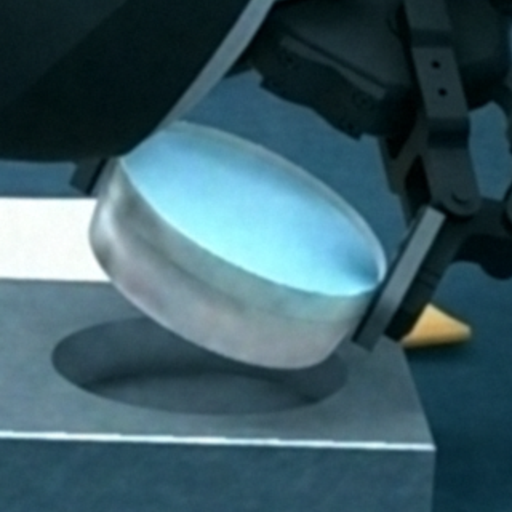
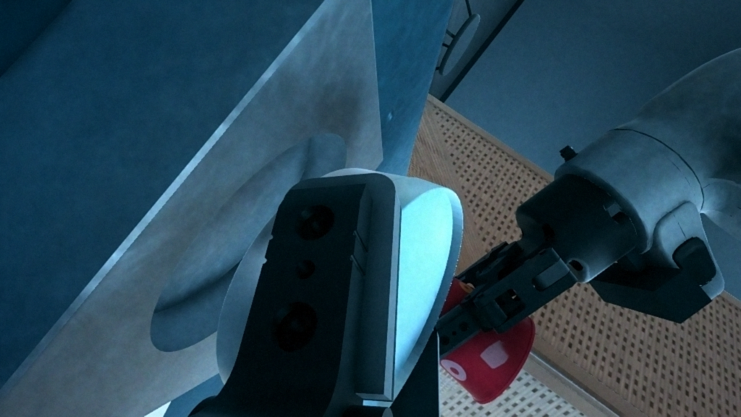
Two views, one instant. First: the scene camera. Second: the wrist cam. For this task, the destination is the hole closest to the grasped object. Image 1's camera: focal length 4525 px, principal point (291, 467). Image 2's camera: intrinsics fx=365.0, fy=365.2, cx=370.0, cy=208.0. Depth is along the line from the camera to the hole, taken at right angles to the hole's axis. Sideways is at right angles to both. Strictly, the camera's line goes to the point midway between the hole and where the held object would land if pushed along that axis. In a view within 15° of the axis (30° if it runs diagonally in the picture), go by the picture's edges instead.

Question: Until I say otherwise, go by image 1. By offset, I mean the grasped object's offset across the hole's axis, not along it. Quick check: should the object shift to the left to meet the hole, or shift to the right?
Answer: It should shift to the left.
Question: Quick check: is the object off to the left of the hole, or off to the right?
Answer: It's off to the right.
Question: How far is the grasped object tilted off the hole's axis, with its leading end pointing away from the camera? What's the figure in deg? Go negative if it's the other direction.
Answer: 8
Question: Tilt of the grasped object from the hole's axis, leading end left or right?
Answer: left
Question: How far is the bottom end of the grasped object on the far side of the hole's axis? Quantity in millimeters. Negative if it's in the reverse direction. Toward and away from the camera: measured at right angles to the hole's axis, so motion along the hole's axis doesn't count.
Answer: -0.5
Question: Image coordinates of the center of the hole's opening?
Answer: (200, 364)
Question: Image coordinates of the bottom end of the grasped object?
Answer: (210, 288)
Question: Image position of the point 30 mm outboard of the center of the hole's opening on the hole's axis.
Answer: (206, 257)
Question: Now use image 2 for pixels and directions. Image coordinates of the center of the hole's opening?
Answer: (268, 242)
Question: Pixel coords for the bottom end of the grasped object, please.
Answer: (322, 283)
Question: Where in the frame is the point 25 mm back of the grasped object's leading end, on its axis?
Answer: (391, 324)
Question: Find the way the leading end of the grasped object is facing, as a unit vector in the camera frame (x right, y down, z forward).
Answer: [-0.81, -0.34, 0.48]
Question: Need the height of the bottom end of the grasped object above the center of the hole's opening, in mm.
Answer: 21.7 mm
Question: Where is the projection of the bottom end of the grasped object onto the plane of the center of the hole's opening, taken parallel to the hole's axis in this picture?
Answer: (268, 240)
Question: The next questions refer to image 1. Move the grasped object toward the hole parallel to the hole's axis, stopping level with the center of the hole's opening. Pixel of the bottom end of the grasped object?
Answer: (205, 365)
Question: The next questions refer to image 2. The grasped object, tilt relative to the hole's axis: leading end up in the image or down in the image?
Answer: down
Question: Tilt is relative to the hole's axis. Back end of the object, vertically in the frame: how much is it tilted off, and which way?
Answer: 6°, up
